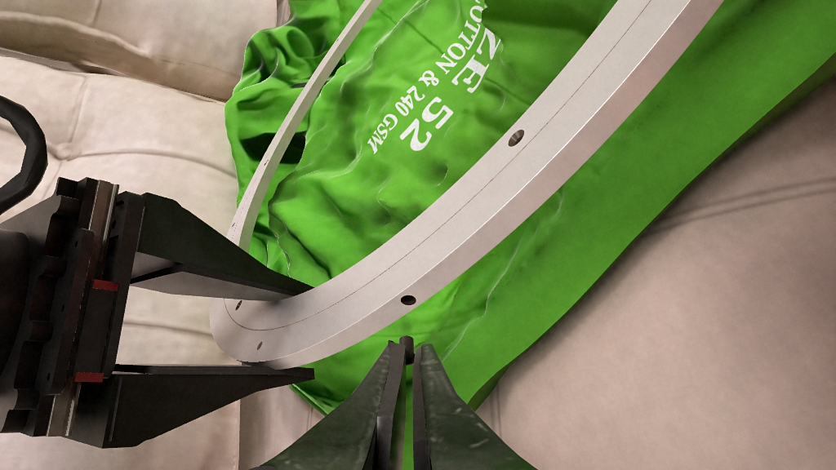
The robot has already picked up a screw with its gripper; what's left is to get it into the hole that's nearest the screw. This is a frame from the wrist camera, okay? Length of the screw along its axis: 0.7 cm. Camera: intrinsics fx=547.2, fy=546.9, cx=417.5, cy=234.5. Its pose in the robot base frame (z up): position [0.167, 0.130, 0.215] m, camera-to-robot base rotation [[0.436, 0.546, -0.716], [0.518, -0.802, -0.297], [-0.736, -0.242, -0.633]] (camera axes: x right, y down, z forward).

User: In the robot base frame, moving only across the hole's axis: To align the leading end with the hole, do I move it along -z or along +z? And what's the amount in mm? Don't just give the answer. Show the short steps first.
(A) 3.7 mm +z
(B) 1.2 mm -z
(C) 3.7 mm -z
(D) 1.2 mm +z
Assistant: Move right ≈ 0.1 mm, along [0.45, 0.48, -0.75]
Move to the far side ≈ -6.6 mm, along [-0.10, -0.81, -0.57]
z: 0.1 × -0.75 + -6.6 × -0.57 = 3.7 mm
So: A

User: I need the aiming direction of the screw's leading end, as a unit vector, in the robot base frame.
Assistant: [-0.91, 0.29, -0.28]

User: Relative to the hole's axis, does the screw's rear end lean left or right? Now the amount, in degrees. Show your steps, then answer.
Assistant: Leading end at (406, 340)
10 mm back along its center line: (407, 370)
If it were straight, that would be at (404, 370)
The difference has a component of 2.3 px right
At about 3.71 px/mm, that's 2.3 / 3.71 = 0.6 mm
Its rear end leans asin(0.6 / 10) = 3° that way, so its leading end points left
So: 3° right

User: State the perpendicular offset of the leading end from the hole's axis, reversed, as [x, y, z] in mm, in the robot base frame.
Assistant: [0.7, 5.4, 3.7]

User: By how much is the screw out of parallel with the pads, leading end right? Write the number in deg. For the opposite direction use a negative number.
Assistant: -3

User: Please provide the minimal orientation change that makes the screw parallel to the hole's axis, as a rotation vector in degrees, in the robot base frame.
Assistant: [0, -2, -3]

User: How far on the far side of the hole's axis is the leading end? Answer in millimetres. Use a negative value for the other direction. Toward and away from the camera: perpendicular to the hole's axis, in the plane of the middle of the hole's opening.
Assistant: 6.6

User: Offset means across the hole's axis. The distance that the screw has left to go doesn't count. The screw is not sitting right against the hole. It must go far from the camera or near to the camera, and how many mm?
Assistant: Near to the camera, by 6.6 mm.
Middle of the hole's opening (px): (408, 300)
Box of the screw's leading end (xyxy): [398, 335, 413, 344]
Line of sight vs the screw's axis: 53°
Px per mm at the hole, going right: 3.5

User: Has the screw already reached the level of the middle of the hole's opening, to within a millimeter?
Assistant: No
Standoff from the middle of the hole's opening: 9.1 mm
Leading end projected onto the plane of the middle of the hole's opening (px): (407, 315)
